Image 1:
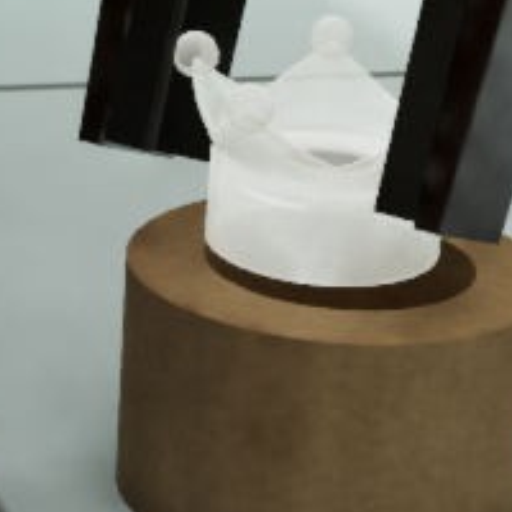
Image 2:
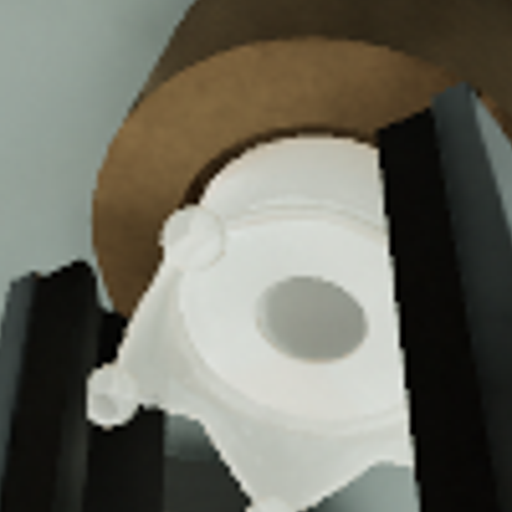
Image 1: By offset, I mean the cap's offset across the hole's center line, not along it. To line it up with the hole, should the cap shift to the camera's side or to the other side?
the other side
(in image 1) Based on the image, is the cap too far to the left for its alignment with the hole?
Yes
